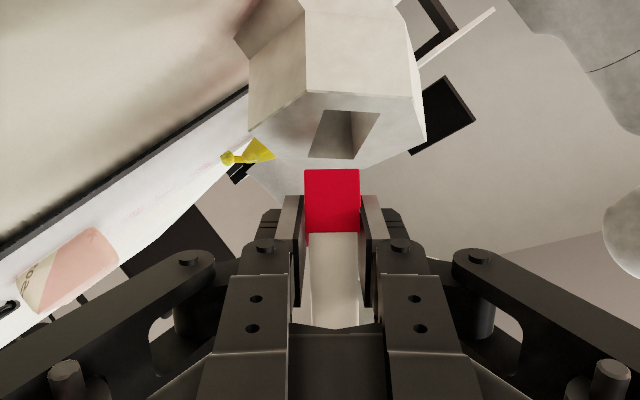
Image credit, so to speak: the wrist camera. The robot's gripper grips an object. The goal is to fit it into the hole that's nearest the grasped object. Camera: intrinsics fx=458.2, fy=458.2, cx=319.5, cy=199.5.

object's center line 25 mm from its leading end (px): [330, 252]
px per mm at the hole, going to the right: 2.8
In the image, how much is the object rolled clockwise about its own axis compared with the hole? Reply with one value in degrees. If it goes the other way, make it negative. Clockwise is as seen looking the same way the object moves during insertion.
-8.4
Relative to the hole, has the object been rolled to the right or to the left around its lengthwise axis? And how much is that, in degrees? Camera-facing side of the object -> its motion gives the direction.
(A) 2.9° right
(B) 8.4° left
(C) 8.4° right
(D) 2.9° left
B
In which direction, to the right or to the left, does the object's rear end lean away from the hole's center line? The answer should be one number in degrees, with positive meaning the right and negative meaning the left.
-0.6
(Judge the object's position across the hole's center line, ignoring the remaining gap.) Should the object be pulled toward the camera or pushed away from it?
pulled
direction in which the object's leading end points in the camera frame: [-0.02, -0.97, 0.22]
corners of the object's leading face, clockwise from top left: [303, 168], [359, 168], [349, 194], [304, 195]
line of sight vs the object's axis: 75.1°
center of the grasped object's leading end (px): [329, 183]
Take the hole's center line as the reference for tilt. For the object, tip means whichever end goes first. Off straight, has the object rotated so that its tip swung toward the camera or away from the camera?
Toward the camera
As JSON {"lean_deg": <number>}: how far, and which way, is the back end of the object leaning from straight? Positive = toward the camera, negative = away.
{"lean_deg": -6.0}
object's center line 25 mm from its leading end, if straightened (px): [331, 251]
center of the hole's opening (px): [340, 137]
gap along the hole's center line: 16.1 mm
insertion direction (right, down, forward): [-0.03, -0.95, 0.32]
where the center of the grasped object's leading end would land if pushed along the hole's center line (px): [327, 142]
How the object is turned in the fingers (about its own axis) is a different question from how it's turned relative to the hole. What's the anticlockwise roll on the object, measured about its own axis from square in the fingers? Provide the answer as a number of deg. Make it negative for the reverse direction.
-2.6
